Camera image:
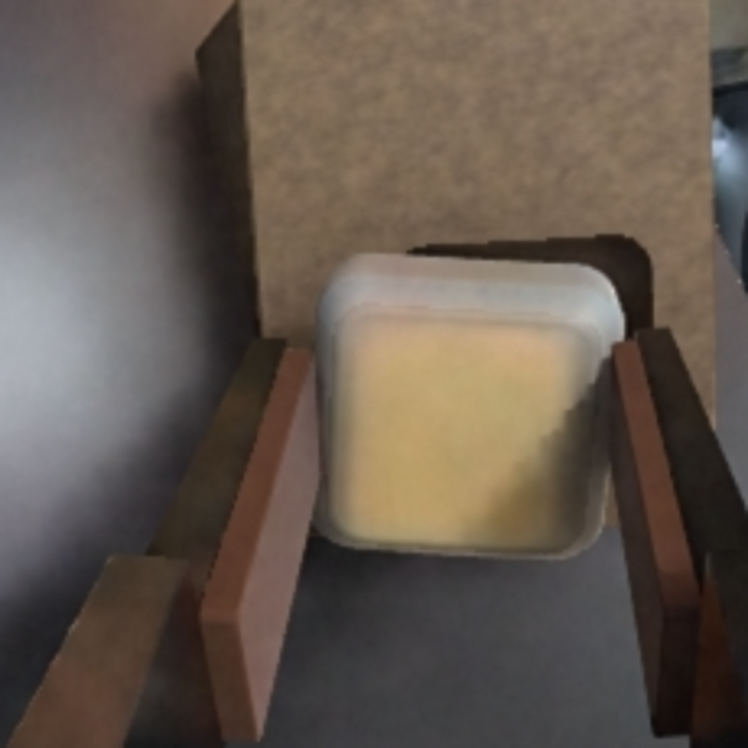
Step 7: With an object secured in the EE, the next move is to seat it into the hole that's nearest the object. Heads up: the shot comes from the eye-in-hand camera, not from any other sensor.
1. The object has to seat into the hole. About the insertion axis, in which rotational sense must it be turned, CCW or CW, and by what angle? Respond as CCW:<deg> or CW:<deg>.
CCW:6
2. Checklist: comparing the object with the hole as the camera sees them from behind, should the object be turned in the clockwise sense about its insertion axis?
No
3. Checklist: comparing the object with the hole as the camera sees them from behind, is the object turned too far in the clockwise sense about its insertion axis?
Yes
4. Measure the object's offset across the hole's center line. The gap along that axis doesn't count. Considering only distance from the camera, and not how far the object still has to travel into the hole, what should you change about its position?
Move it farther from the camera
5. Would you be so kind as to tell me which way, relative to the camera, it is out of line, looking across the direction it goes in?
Toward the camera
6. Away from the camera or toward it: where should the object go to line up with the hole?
Away from it
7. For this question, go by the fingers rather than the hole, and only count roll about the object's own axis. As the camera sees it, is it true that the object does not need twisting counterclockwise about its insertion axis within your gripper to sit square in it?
No
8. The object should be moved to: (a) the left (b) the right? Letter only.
b
